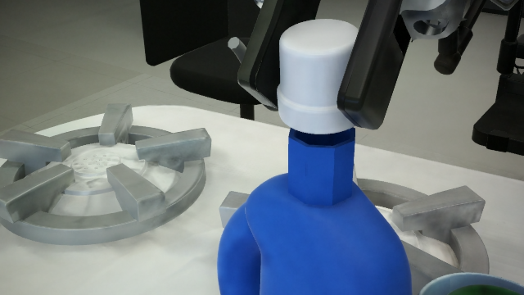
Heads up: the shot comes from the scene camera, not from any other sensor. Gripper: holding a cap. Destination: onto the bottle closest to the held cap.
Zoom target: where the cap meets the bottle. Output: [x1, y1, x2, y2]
[210, 10, 400, 200]
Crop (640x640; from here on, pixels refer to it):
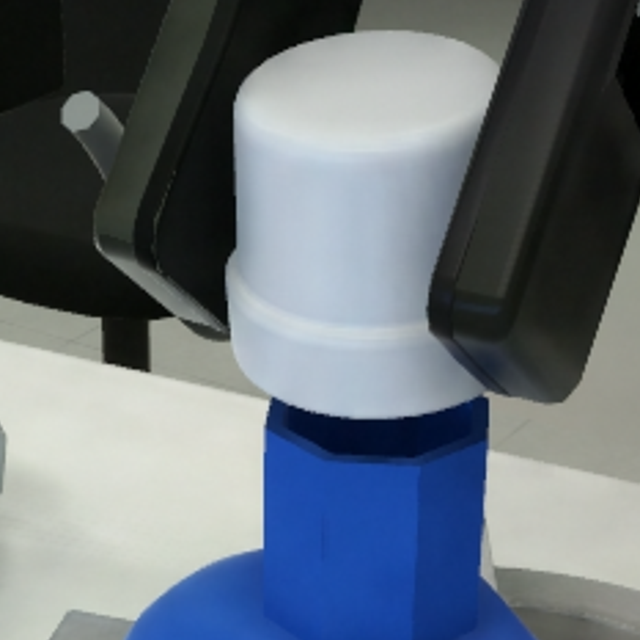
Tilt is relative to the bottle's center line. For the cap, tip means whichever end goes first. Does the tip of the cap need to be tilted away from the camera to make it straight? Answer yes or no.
no
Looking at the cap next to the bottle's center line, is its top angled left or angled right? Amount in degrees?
left, 4°
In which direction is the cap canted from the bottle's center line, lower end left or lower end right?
right
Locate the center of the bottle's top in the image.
[378, 412]
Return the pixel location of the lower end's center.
[382, 334]
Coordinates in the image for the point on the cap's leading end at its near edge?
[381, 421]
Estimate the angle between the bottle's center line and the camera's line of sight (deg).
64°
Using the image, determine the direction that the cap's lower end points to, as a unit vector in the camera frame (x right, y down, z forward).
[0.10, 0.81, 0.58]
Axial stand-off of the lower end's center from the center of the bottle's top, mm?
7 mm
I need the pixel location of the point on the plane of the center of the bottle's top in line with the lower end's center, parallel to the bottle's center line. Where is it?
[379, 412]
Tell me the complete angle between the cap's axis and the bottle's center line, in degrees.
9°
